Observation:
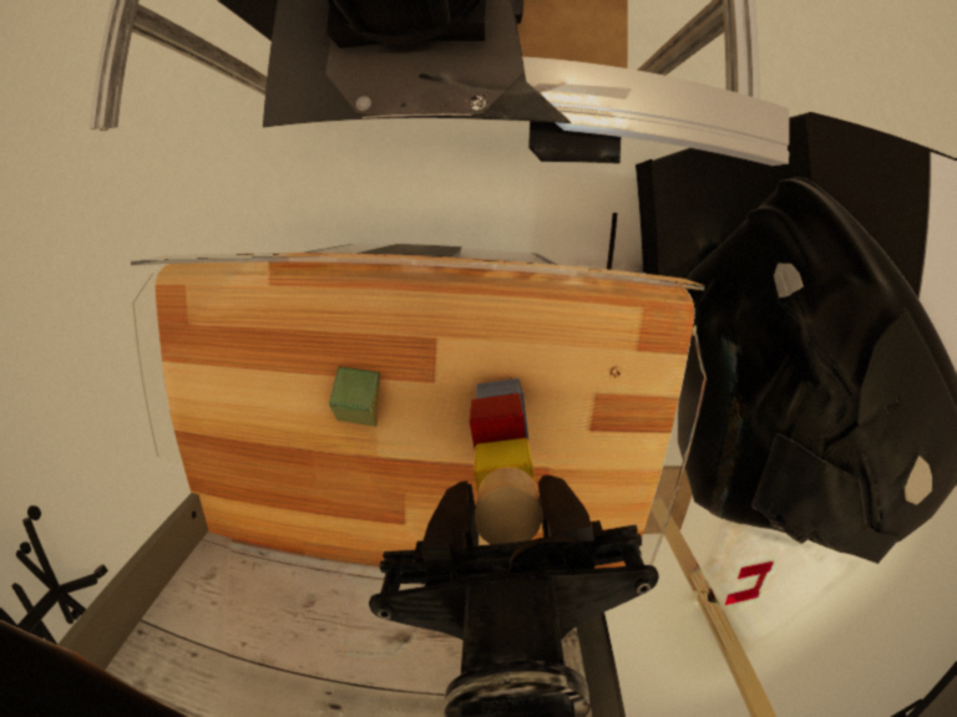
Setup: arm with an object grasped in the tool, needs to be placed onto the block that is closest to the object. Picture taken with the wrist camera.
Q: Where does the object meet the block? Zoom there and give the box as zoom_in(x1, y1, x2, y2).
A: zoom_in(440, 450, 600, 610)
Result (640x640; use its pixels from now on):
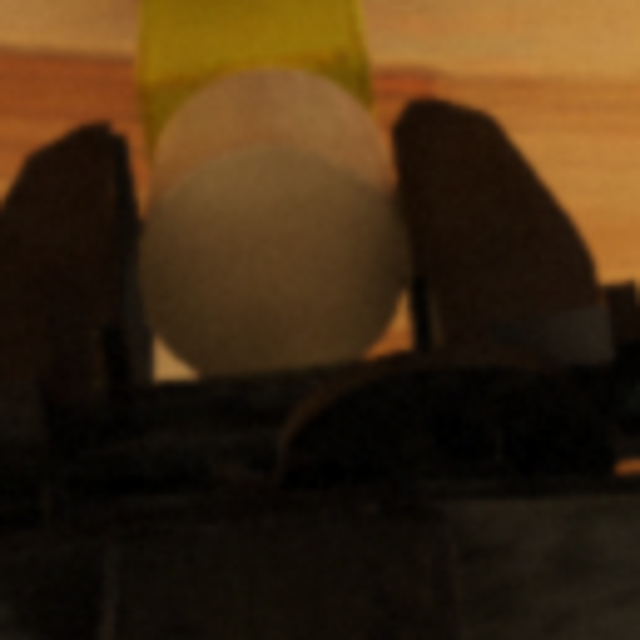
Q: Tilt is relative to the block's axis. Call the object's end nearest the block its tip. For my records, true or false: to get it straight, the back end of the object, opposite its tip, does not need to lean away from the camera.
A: False
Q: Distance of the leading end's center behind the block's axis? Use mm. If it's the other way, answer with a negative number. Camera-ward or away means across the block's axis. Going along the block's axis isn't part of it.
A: -2.8
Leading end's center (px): [271, 179]
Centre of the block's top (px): [266, 167]
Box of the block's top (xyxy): [134, 52, 390, 272]
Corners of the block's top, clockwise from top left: [134, 85], [367, 52], [390, 242], [171, 272]
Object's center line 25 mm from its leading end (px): [271, 259]
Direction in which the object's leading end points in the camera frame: [0.06, -0.06, 1.00]
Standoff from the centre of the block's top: 6.9 mm
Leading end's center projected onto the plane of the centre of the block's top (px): [268, 148]
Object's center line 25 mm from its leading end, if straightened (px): [281, 305]
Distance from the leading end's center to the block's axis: 2.8 mm
